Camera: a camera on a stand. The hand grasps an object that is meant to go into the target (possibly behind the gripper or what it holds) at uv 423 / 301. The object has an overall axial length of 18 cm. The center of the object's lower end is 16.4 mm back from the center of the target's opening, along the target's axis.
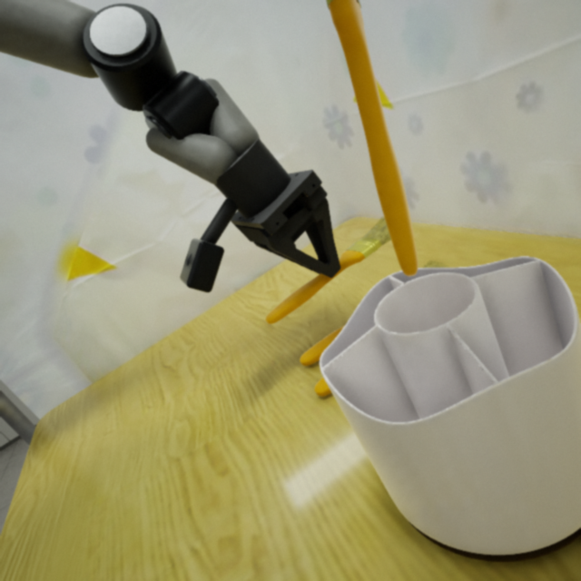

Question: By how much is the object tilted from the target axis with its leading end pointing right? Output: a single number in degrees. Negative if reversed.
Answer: -7
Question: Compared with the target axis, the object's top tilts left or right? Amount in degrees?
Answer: 7° right
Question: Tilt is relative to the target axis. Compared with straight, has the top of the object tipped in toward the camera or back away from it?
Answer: It has tipped 6 degrees back away from the camera.
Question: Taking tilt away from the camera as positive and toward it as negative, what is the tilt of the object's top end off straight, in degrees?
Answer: +6°
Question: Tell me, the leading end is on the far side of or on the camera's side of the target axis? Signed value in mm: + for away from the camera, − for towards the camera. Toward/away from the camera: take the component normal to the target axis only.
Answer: 0
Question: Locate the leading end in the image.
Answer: (412,273)
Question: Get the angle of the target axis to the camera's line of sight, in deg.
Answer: 59
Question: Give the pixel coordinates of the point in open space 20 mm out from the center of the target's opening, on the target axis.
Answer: (409,267)
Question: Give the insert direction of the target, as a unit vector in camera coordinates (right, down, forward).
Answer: [0.44, 0.81, 0.38]
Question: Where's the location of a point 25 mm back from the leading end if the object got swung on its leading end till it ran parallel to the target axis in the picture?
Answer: (393,228)
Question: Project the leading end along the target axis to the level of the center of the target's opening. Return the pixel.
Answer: (423,301)
